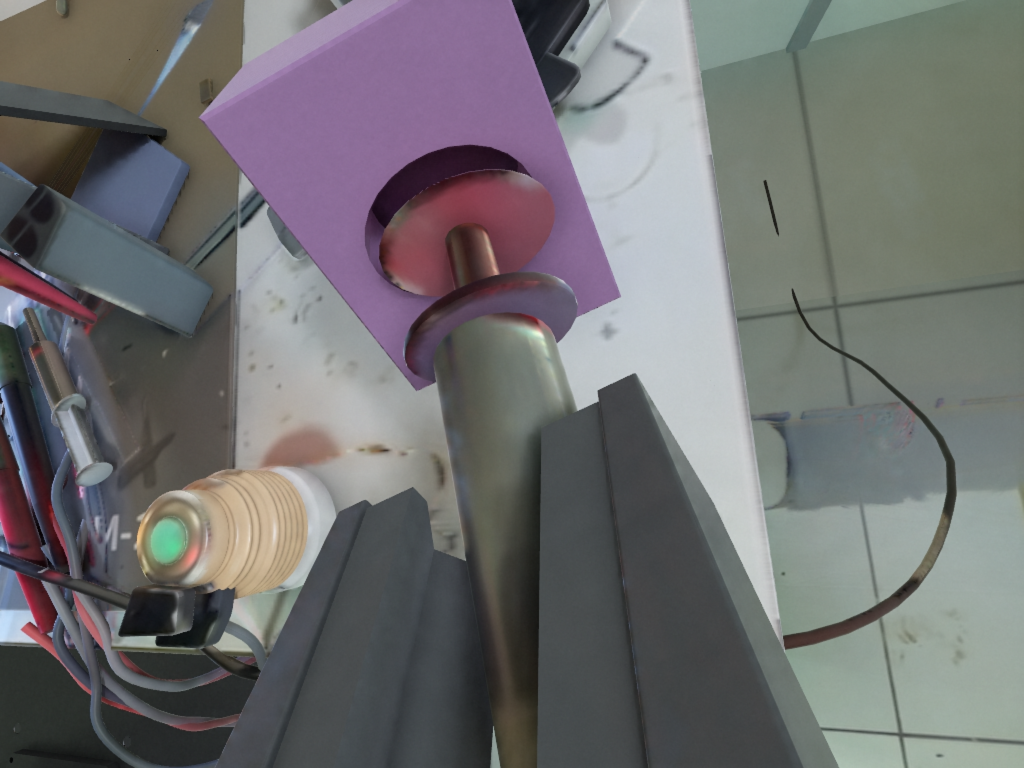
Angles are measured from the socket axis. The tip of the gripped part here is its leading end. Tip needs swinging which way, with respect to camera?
Away from the camera.
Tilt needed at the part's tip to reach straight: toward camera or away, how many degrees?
Away, 16°
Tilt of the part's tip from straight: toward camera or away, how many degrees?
Toward, 16°
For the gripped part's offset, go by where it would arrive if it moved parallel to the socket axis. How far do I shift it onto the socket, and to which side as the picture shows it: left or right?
2.2 mm to the left
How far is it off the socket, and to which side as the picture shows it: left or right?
2.2 mm to the right
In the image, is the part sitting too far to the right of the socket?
Yes
